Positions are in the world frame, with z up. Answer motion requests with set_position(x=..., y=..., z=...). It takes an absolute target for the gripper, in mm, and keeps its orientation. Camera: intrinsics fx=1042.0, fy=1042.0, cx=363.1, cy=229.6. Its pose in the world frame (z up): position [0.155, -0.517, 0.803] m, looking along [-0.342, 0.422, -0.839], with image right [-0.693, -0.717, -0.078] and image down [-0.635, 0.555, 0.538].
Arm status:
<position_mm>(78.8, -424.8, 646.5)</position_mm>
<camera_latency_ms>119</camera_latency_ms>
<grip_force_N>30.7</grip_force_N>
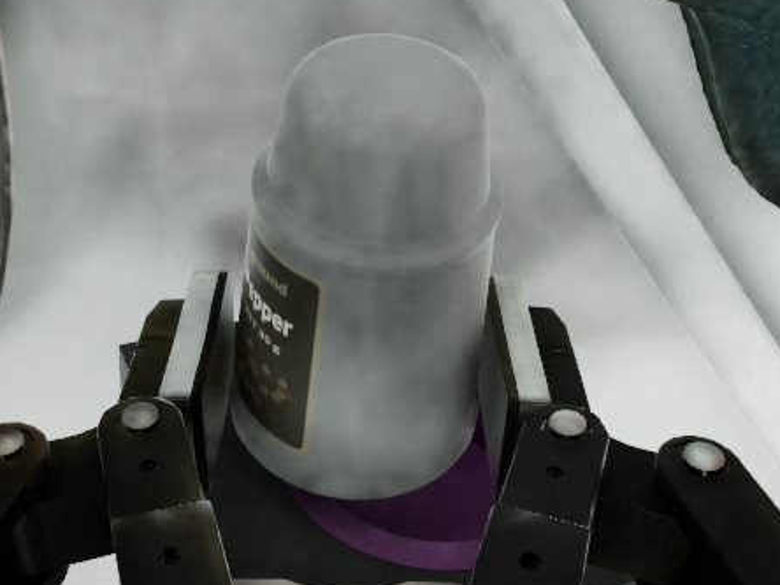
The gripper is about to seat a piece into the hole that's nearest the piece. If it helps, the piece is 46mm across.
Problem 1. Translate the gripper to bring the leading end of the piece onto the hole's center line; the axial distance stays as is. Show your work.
Now at (78.8, -424.8, 646.5)
Move by (-11.5, -9.8, -0.6)
x: 78.8 - 11.5 = 67.3
y: -424.8 - 9.8 = -434.6
z: 646.5 - 0.6 = 645.9
=> set_position(x=67.3, y=-434.6, z=645.9)
